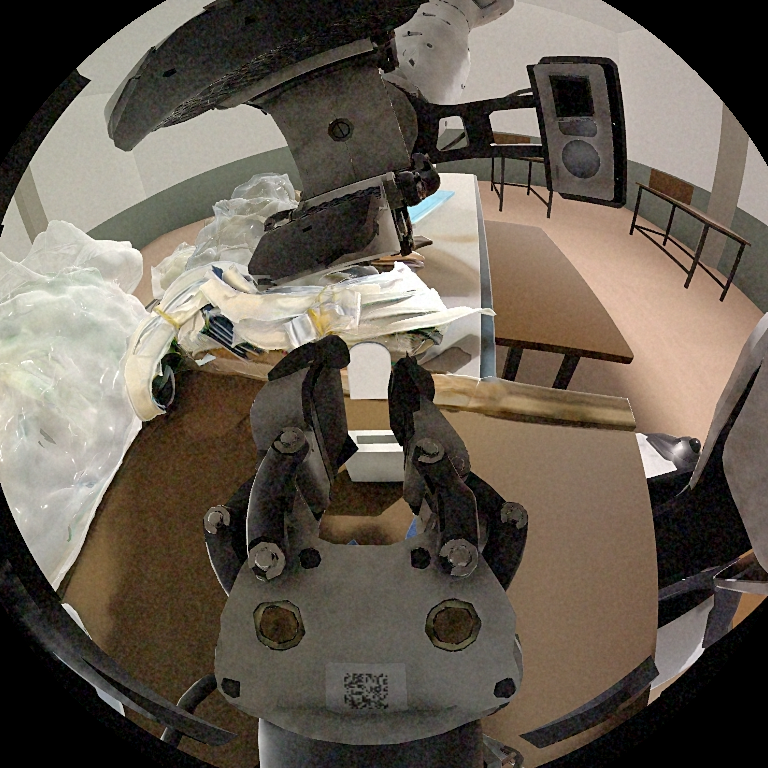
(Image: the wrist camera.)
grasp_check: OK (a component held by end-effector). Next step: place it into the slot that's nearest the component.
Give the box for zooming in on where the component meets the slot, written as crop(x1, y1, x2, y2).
crop(310, 300, 480, 470)
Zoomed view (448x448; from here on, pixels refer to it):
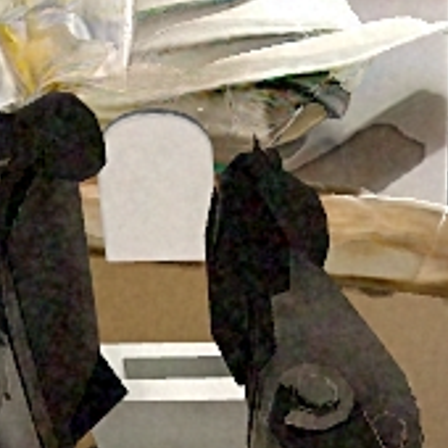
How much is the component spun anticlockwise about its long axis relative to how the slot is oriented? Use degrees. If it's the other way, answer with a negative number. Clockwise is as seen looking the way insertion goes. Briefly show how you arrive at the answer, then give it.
Across its bottom, its midline runs from (106, 258) to (213, 256)
Matched to the slot, that would run from (107, 255) to (213, 259)
So it's rolled about 4° anticlockwise
Answer: 4
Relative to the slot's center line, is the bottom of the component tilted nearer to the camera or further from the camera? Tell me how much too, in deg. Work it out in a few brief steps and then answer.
If it were straight, the component would be seen about 42° from end-on
It's seen about 35° from end-on
Its top leans 42 - 35 = 7° nearer to the camera, so its bottom points further from the camera
Answer: 7 deg further
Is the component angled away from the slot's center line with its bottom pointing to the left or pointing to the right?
left
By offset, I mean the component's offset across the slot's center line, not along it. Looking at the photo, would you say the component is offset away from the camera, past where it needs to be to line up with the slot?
Yes
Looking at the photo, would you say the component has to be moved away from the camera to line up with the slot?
No
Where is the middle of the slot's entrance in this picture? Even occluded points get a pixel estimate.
(176, 367)
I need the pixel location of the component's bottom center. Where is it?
(160, 257)
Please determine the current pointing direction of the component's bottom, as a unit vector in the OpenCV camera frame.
[-0.01, 0.61, 0.79]
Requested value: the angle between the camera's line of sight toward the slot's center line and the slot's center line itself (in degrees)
34
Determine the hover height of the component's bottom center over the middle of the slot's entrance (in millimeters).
27.9
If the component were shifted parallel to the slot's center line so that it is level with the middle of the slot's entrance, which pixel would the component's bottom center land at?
(176, 344)
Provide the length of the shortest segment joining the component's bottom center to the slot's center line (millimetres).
5.8
